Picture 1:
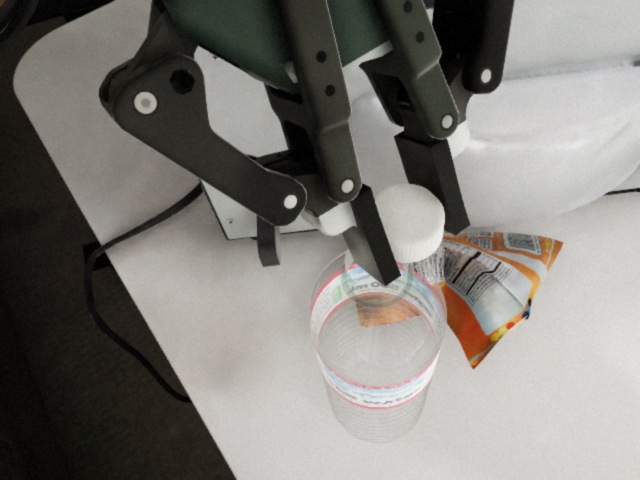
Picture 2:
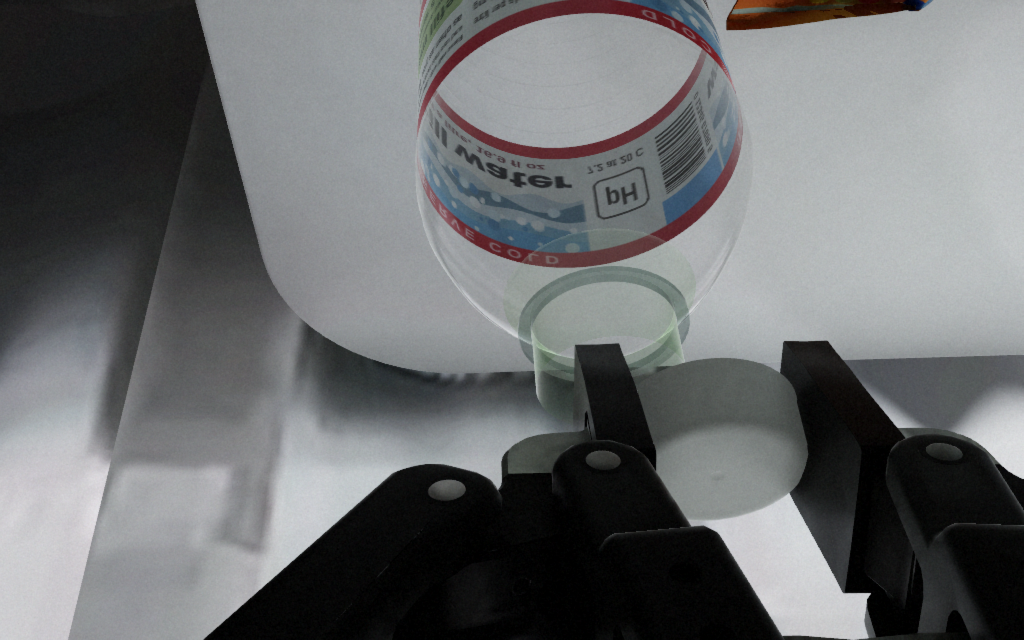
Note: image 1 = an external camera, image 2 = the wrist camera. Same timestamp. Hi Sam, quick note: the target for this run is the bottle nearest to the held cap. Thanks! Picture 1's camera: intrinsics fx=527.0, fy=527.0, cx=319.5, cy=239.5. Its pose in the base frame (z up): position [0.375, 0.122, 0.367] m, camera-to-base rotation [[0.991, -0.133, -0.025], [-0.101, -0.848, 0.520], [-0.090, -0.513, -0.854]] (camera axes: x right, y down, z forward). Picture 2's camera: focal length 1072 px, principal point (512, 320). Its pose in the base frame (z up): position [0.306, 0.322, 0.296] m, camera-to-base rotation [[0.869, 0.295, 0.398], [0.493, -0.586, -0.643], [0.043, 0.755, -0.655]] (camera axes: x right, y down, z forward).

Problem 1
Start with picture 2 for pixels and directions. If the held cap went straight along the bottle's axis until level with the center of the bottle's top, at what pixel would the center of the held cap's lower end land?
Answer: (688, 326)
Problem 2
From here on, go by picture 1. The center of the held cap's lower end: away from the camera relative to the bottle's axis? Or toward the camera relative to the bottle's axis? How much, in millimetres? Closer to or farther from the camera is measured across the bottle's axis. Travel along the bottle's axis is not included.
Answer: Away, 10 mm
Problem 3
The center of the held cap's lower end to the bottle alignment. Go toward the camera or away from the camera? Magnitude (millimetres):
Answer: Toward, 10 mm
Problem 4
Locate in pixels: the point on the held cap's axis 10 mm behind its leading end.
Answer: (405, 214)
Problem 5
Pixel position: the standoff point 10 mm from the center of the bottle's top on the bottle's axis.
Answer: (376, 261)
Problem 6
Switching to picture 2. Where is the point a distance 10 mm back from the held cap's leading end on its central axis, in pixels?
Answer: (716, 469)
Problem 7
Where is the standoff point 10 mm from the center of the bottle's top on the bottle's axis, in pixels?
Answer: (610, 379)
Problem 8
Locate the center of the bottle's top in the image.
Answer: (604, 331)
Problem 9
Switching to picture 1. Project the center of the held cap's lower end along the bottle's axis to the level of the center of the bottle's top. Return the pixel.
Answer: (402, 253)
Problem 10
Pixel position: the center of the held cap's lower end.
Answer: (404, 229)
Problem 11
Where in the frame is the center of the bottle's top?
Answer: (376, 274)
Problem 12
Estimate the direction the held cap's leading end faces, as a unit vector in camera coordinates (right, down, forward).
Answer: [0.10, 0.51, 0.85]
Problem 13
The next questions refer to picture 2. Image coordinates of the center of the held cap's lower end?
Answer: (705, 414)
